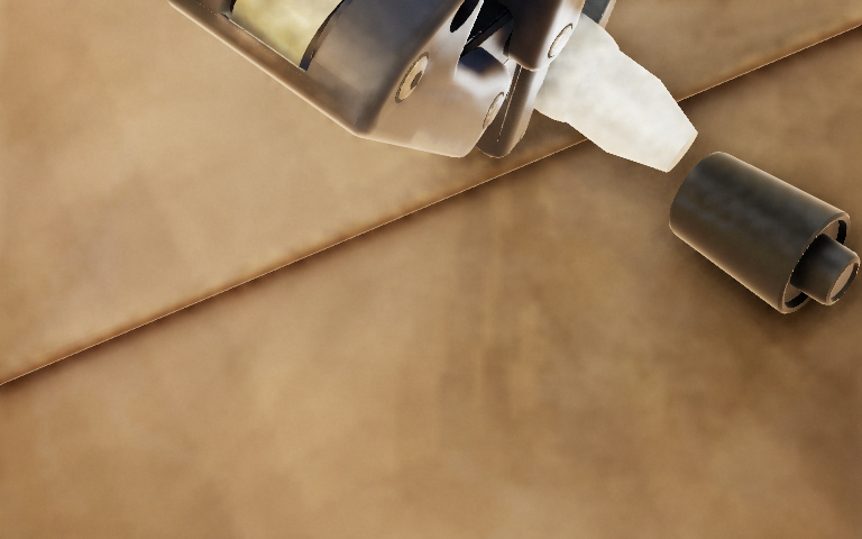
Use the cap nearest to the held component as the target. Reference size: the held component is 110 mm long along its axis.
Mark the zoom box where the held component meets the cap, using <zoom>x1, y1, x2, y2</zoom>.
<zoom>580, 20, 830, 270</zoom>
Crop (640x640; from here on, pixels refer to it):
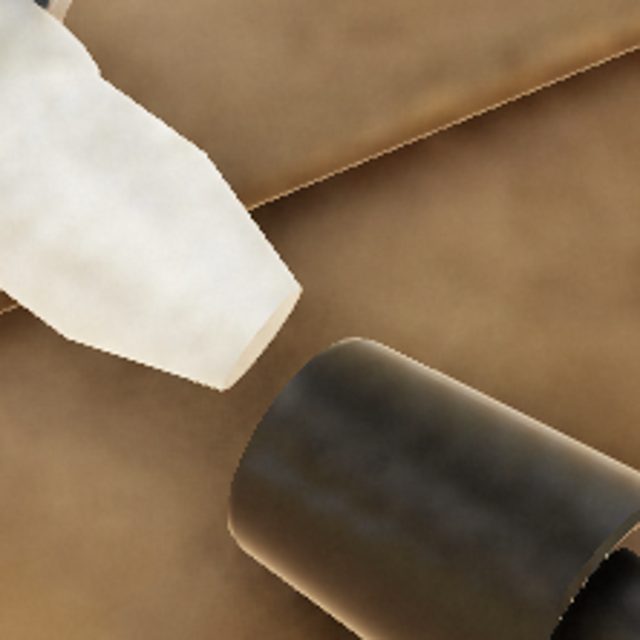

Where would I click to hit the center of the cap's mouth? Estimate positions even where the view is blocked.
(305, 443)

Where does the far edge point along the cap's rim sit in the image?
(343, 465)

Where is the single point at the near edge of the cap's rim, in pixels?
(265, 420)

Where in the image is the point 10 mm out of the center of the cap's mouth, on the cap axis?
(182, 368)

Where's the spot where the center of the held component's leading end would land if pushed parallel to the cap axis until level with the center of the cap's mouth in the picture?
(326, 377)

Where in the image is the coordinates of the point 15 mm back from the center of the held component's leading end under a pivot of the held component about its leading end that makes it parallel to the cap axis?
(79, 229)

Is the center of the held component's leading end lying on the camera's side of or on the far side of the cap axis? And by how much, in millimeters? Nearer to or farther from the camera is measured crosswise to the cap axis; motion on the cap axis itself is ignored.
camera's side, 2.9 mm

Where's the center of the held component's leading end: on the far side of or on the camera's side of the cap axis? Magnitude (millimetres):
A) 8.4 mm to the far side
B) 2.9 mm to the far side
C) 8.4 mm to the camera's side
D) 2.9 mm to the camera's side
D

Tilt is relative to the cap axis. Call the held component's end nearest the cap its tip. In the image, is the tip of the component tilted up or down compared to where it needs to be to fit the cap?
down

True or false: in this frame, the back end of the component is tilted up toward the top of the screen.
True

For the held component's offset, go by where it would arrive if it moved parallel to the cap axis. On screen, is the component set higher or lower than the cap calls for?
higher

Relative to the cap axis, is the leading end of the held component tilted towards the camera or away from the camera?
away

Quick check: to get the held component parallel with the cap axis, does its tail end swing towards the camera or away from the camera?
away
